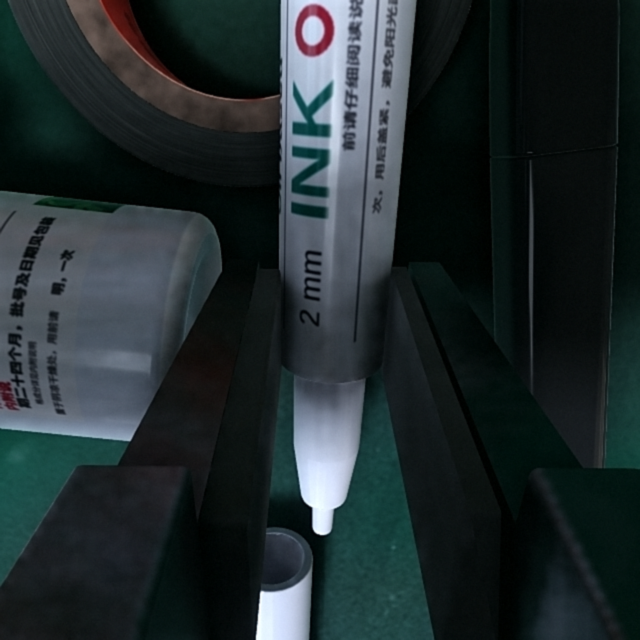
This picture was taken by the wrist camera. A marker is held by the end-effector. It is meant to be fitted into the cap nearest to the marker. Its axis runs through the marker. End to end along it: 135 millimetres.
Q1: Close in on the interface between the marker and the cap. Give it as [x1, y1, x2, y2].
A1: [140, 260, 520, 640]
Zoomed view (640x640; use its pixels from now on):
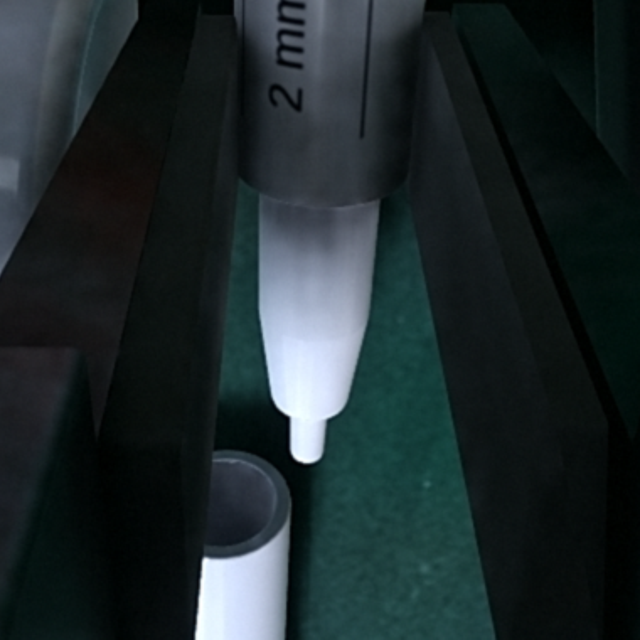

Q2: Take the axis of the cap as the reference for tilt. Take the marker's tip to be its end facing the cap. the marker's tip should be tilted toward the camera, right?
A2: no

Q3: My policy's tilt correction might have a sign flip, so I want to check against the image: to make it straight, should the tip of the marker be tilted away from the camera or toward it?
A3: The tip should be tilted away from the camera.

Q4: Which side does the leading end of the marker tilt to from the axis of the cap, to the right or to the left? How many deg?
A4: left, 1 deg

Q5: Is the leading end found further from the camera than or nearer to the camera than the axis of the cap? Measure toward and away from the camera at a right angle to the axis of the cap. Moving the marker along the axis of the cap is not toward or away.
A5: nearer

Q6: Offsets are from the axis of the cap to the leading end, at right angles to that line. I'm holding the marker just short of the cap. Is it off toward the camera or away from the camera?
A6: It's off toward the camera.
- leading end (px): (306, 459)
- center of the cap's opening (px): (223, 500)
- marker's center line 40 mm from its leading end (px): (325, 80)
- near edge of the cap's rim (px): (221, 545)
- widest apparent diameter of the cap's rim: 103 px
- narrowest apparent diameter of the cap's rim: 84 px
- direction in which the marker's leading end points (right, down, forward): [-0.04, 0.92, 0.39]
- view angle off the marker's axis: 46 deg
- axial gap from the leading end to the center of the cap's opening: 13 mm
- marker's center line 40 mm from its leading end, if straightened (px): (320, 88)
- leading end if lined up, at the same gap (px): (222, 413)
